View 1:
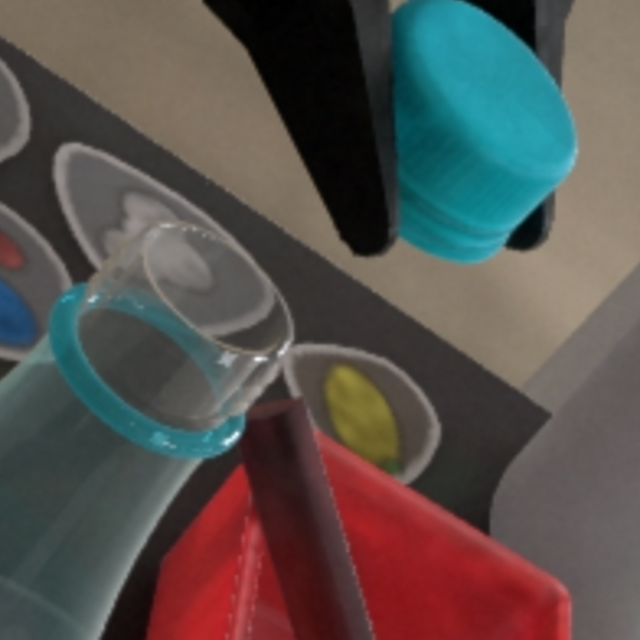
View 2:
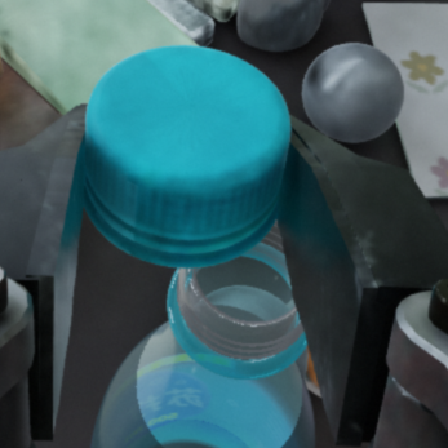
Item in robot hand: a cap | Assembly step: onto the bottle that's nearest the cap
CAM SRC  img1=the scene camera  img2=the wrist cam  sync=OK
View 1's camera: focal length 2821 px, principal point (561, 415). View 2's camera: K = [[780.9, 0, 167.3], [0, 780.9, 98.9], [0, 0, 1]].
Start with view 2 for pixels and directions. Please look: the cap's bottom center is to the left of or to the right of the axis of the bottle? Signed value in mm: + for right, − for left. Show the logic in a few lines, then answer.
Bottom at (181, 183), bottle at (251, 268)
Gap along the axis ≈ 25.5 mm
Pushed straight on, it lands at (172, 259)
Its miss has a component of 78.5 px left
Scale that way ≈ 5.46 px/mm
Offset = 78.5 / 5.46 = 14.4 mm
Answer: -14.4

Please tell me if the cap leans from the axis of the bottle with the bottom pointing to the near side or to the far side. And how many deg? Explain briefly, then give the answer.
If it were straight, the cap would be seen about 34° from end-on
It's seen about 39° from end-on
Its back end leans 39 - 34 = 5° to the far side, so its bottom points to the near side
Answer: 5 deg to the near side
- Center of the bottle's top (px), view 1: (215, 289)
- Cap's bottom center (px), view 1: (407, 163)
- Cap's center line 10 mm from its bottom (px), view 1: (457, 116)
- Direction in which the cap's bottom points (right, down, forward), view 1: [-0.66, 0.56, 0.50]
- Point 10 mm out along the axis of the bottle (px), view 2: (258, 241)
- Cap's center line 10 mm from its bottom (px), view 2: (186, 140)
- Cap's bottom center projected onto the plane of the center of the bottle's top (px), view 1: (293, 295)

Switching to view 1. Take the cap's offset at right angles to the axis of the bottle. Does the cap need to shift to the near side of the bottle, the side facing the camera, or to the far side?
near

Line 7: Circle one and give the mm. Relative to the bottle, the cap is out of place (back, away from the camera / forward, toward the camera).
Back, away from the camera, 12.0 mm
